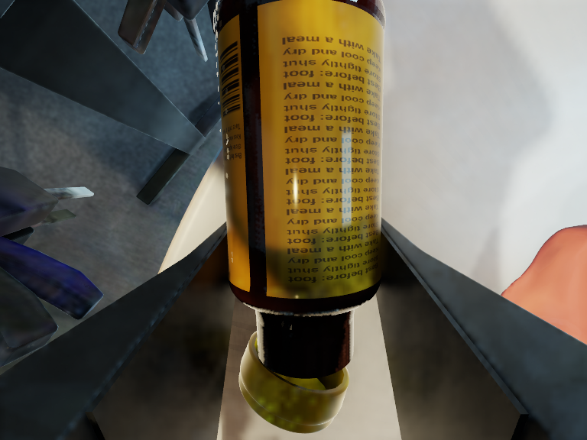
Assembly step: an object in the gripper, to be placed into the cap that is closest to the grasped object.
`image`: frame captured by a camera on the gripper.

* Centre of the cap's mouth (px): (299, 355)
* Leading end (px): (305, 346)
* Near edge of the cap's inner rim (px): (289, 381)
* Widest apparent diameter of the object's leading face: 96 px
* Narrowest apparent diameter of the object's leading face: 55 px
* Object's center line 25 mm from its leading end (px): (304, 276)
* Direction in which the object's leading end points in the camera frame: [0.02, 0.99, 0.12]
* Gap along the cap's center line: 8.7 mm
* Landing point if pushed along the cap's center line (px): (296, 369)

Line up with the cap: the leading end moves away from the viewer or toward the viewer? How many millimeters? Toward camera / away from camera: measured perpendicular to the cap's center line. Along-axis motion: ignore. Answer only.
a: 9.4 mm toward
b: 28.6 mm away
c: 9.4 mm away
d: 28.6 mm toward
c

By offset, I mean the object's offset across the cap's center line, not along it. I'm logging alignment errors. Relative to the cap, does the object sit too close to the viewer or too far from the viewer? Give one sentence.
It sits too close to the viewer.

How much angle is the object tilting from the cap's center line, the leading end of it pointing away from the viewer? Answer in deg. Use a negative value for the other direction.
8

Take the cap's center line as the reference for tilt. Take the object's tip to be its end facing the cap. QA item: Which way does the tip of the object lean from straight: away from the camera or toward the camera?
The tip leans 8° away from the camera.

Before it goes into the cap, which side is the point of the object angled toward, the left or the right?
It's angled toward the right.
